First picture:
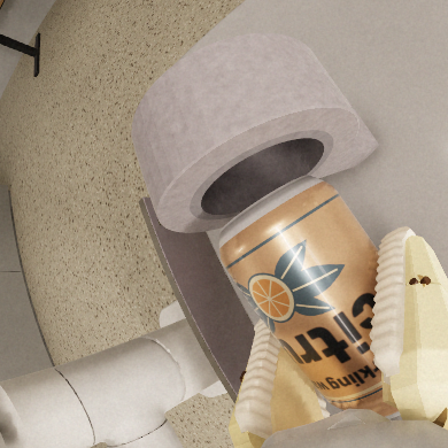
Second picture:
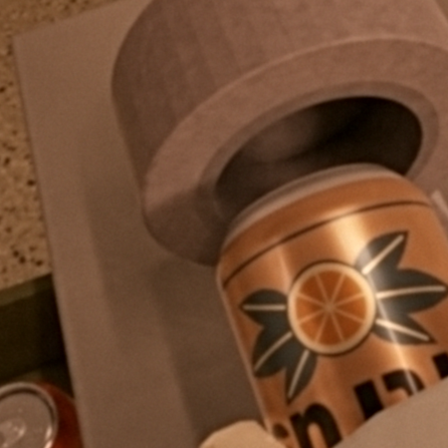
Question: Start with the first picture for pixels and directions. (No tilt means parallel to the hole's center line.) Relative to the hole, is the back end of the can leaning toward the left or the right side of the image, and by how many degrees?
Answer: Toward the right side, 5 degrees

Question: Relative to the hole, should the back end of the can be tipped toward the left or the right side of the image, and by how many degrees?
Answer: Toward the left side, 5 degrees

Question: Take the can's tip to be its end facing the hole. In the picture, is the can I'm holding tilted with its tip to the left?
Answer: Yes

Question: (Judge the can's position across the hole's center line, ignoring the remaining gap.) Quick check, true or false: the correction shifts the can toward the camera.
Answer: True

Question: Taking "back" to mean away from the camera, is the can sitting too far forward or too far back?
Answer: too far back

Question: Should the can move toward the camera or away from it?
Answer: toward

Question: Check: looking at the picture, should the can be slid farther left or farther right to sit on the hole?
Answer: Farther right

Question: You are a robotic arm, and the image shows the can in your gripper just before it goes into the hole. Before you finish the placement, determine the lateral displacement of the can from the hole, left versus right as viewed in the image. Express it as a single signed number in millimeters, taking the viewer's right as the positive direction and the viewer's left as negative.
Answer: -5 mm

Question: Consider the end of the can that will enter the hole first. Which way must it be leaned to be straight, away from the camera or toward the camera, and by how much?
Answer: Away from the camera, 9°

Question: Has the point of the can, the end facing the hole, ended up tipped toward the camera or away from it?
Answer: Toward the camera
